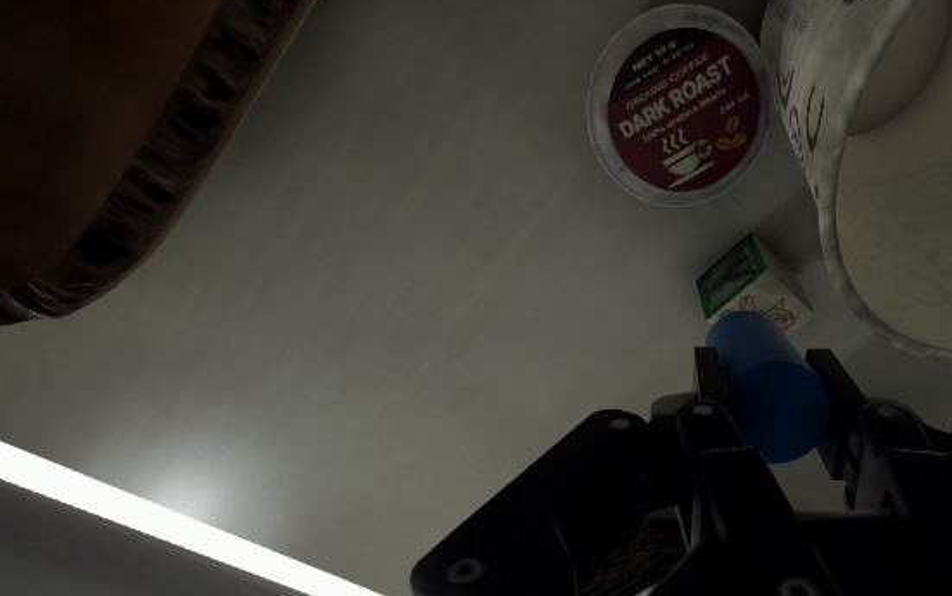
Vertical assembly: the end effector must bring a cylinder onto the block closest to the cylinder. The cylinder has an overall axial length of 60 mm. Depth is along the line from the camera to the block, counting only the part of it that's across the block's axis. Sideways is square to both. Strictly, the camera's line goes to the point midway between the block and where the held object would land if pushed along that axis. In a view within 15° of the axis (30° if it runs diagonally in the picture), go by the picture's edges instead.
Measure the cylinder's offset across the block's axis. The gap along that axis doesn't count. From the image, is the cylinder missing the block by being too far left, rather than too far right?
Yes
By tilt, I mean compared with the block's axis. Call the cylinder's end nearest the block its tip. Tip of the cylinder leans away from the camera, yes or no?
Yes
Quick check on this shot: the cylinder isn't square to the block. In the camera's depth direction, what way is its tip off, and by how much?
Away from the camera, 21°
